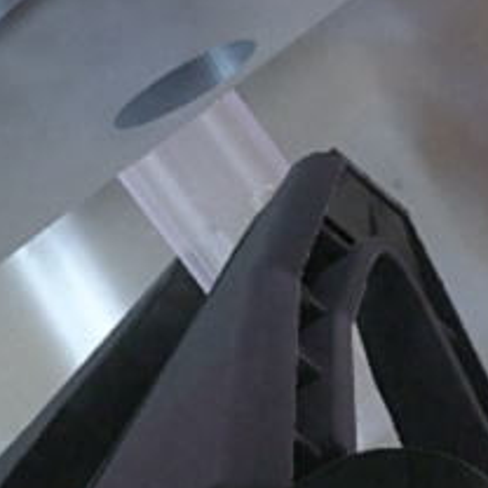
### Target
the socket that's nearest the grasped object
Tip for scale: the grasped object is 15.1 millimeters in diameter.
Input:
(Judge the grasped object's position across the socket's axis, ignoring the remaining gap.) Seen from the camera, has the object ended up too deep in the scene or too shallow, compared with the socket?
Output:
Too deep
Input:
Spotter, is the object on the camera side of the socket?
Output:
No
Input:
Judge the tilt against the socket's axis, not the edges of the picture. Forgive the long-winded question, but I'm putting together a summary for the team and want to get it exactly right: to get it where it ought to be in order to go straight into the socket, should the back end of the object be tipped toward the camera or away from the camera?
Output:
Toward
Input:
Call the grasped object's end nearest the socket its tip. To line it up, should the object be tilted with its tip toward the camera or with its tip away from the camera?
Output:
Tilt it 12° with its tip away from the camera.
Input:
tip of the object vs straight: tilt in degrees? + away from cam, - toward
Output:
-12°
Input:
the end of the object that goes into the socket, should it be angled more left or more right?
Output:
right
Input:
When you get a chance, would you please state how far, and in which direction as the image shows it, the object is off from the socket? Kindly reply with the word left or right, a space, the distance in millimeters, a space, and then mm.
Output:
left 3.4 mm
